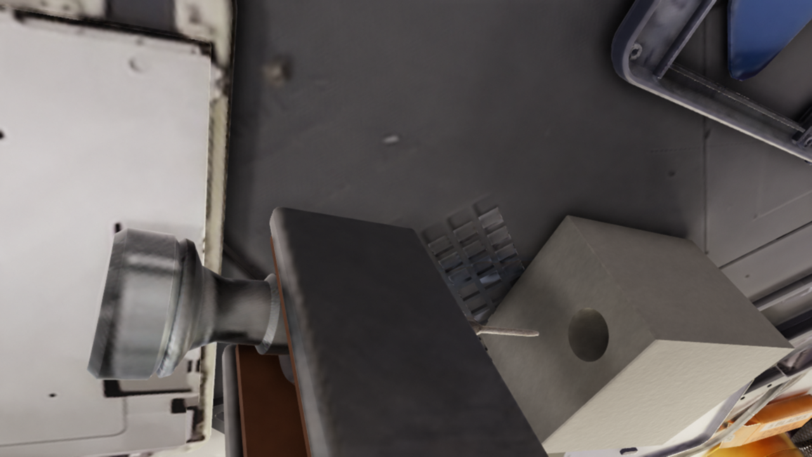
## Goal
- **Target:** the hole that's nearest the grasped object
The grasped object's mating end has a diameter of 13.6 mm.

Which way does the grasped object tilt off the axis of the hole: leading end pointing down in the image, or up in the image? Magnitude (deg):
1° down
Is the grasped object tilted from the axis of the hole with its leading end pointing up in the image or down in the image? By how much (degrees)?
1° down
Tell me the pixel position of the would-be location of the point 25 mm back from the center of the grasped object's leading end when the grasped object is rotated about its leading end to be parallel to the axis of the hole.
(451, 328)
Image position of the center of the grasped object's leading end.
(538, 333)
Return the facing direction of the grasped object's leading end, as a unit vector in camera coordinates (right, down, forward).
[0.84, 0.17, 0.51]
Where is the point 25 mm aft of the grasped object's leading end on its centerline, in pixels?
(457, 327)
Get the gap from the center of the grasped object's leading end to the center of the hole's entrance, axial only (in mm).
21.4
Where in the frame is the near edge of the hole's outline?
(609, 335)
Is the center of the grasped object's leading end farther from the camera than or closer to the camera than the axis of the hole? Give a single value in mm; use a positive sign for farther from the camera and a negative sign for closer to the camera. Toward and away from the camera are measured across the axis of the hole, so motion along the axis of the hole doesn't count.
-4.7
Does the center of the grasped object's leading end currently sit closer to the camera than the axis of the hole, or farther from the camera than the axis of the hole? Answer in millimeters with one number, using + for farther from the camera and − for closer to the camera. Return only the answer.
-4.7
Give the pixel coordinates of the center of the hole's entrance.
(587, 334)
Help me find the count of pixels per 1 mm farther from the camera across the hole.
2.9
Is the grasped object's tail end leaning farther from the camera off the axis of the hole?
no
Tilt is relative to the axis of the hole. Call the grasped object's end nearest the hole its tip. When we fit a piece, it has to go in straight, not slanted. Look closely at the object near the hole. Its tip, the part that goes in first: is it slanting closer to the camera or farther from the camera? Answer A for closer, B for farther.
B
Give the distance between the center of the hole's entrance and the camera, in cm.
14.5 cm
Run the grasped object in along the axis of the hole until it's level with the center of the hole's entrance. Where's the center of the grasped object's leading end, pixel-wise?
(601, 337)
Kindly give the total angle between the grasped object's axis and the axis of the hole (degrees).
6
